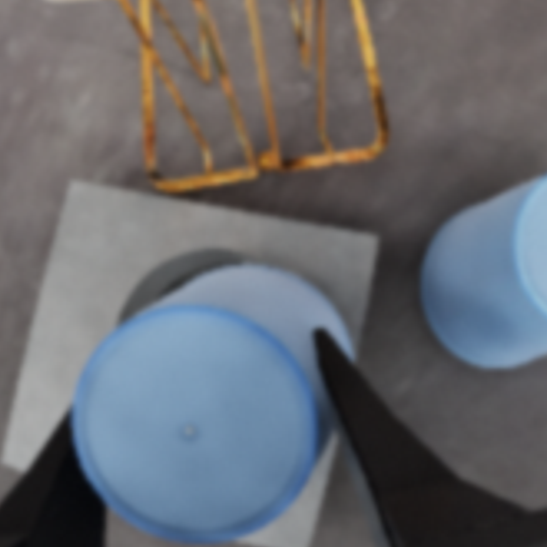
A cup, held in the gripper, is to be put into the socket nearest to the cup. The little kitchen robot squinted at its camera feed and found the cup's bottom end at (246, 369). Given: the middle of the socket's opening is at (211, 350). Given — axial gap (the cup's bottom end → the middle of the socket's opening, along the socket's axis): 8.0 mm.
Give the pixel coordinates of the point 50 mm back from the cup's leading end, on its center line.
(228, 389)

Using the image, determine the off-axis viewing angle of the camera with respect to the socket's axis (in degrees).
10°

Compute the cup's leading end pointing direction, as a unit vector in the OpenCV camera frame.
[0.18, 0.20, 0.96]

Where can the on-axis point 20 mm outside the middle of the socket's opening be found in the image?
(201, 350)

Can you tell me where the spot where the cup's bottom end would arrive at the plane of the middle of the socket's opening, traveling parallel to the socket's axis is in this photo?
(249, 368)

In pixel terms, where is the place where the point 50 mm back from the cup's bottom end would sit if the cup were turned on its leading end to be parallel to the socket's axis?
(227, 374)

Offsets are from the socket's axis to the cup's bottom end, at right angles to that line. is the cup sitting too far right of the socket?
yes

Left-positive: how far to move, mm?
15.7 mm

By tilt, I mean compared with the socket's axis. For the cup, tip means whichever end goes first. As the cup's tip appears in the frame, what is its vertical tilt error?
Tip tilted up

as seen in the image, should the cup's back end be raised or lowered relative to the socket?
it should be raised.

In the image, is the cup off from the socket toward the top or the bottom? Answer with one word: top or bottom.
bottom

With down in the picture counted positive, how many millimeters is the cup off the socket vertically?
7.9 mm

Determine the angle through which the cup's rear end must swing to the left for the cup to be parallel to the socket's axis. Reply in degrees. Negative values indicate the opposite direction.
0
